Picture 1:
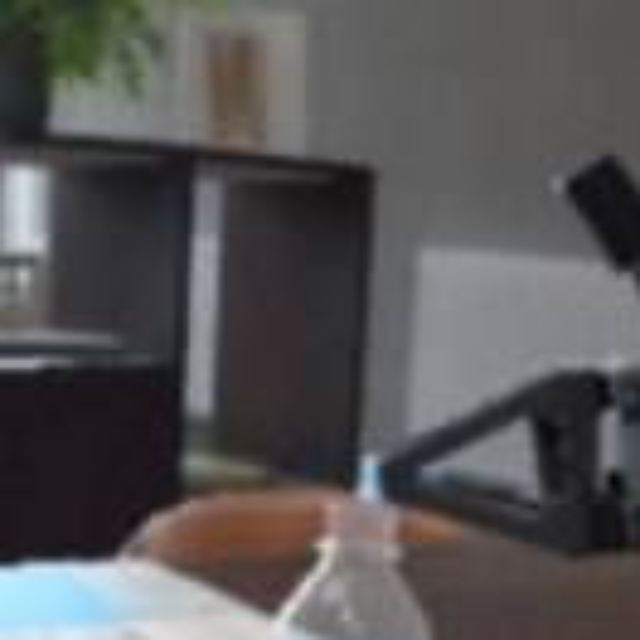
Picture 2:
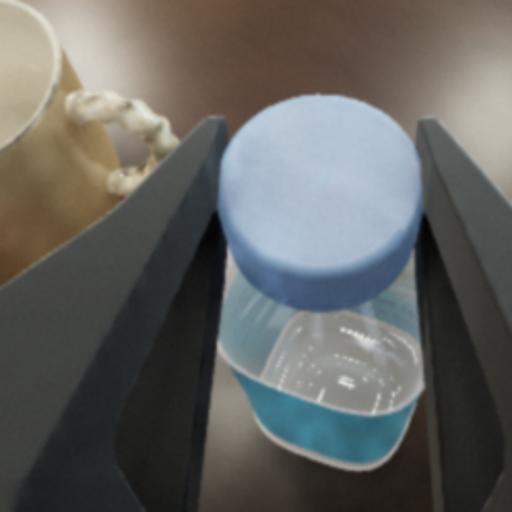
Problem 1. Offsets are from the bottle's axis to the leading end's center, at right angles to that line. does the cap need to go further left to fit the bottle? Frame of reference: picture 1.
yes
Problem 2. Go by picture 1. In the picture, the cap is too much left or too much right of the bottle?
Too much right
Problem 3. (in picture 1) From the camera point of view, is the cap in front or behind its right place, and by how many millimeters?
In front, 3.5 mm
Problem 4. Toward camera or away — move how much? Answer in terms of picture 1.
3.5 mm away from the camera.
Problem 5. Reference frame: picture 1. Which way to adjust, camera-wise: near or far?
Far.
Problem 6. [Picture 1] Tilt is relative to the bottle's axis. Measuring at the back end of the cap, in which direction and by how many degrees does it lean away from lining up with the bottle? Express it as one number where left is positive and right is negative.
-4.4°
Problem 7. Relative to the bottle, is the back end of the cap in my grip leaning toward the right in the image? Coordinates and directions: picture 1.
Yes
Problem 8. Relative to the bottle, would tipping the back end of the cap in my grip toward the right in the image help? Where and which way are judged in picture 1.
No
